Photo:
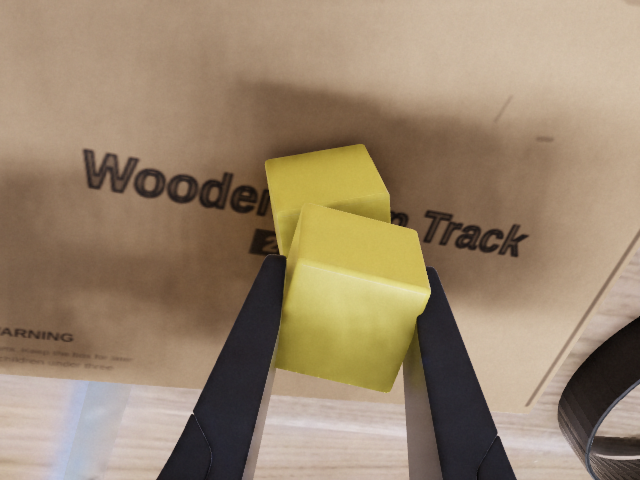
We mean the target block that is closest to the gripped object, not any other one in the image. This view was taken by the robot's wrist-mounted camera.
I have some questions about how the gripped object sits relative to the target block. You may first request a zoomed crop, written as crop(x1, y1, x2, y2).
crop(250, 160, 480, 390)
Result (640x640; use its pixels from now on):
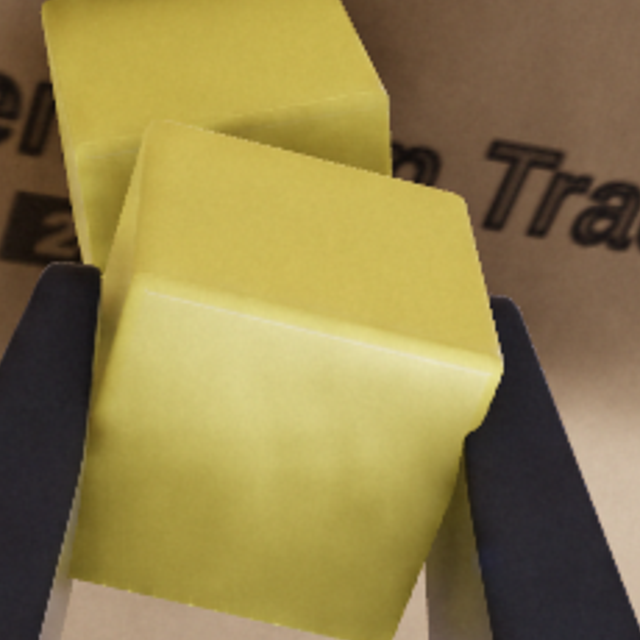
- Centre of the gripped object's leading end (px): (264, 291)
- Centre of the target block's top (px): (246, 250)
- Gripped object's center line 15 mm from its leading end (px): (266, 393)
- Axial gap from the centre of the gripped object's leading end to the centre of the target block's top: 6.3 mm
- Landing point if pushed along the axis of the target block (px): (248, 245)
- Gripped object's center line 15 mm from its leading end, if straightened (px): (306, 413)
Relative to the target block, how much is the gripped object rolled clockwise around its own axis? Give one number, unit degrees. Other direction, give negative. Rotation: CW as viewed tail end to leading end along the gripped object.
21
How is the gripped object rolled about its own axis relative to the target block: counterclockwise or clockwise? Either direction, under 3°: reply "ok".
Clockwise
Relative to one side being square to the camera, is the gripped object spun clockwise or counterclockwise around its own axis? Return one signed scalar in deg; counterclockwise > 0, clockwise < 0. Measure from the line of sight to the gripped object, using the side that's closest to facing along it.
-18
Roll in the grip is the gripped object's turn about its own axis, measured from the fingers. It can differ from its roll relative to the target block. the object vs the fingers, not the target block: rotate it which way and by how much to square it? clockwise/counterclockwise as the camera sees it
counterclockwise, 11°
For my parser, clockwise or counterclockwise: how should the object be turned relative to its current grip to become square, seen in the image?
counterclockwise
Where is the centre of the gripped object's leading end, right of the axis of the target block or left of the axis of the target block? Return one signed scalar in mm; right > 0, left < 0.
0.2
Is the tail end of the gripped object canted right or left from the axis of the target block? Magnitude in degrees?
Left, 9°
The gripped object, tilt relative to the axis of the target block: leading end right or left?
Right
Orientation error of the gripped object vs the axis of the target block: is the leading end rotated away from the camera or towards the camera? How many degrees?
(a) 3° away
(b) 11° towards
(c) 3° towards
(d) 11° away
d
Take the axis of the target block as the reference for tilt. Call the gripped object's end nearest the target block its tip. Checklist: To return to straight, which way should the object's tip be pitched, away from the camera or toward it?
The tip should be pitched 11° toward the camera.
